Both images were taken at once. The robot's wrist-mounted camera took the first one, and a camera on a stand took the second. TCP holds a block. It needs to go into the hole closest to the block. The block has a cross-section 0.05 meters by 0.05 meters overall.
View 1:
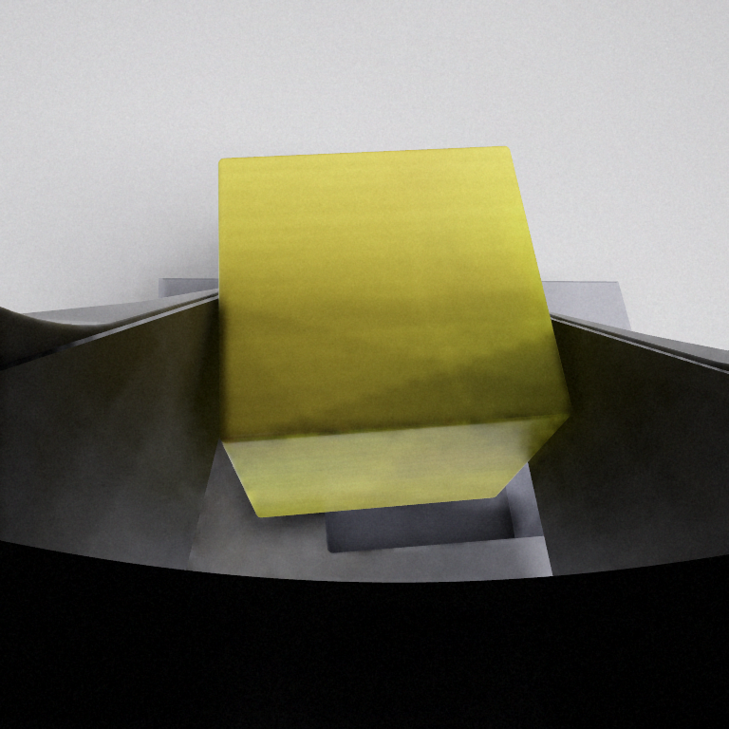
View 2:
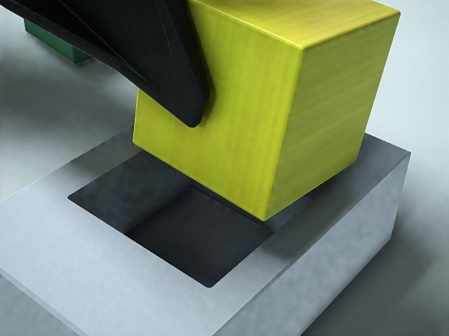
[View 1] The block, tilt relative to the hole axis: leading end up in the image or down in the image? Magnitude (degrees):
Down, 2°
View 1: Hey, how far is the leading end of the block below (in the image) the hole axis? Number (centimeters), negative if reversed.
-0.26
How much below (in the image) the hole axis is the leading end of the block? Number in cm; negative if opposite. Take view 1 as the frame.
-0.26
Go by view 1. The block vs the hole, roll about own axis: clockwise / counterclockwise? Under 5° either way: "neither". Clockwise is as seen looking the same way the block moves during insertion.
neither
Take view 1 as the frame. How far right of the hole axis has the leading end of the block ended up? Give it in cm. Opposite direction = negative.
-1.77
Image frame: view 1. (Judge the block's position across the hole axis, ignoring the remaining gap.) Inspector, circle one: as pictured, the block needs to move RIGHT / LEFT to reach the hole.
Right
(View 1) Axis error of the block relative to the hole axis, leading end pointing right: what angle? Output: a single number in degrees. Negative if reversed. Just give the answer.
8
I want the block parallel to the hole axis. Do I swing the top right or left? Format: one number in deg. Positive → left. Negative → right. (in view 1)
-8
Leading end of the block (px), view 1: (366, 396)
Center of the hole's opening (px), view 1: (435, 422)
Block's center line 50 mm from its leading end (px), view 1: (381, 274)
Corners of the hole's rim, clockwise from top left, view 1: (309, 317), (522, 316), (568, 534), (327, 553)
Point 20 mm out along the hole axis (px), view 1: (462, 392)
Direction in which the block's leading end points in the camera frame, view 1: [-0.04, 0.42, 0.91]
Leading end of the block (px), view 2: (247, 153)
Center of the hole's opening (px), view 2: (198, 192)
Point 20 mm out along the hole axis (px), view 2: (199, 137)
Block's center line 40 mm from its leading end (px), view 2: (271, 30)
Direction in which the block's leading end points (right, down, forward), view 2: [-0.15, 0.84, 0.53]
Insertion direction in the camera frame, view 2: [-0.03, 0.80, 0.60]
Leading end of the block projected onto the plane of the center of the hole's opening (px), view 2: (245, 171)
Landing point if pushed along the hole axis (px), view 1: (360, 407)
